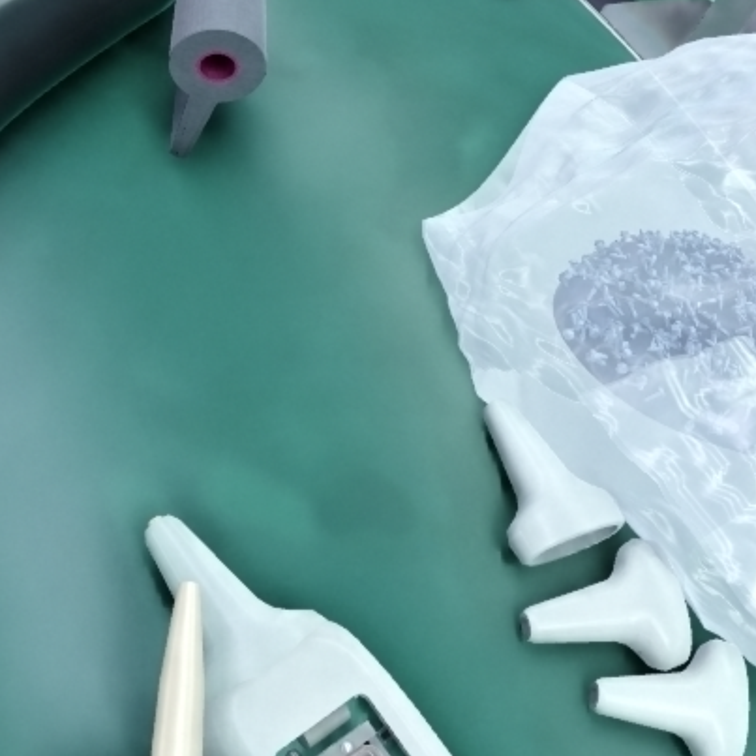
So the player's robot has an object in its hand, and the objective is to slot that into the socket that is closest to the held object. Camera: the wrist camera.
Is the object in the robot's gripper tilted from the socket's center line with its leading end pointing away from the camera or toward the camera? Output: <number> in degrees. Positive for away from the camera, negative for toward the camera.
-11

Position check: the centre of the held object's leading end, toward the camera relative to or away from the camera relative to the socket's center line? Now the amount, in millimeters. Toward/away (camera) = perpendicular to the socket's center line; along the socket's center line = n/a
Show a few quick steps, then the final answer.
Leading end at [189, 583], socket at [217, 67]
Gap along the axis ≈ 118.4 mm
Pushed straight in, it lands at [216, 54]
Its miss has a component of 12.9 px toward the camera
Scale that way ≈ 3.63 px/mm
Offset = 12.9 / 3.63 = 3.6 mm
Answer: toward, 3.6 mm
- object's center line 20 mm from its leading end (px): [178, 732]
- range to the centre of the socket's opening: 19.1 cm
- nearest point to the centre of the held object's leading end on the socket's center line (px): [191, 592]
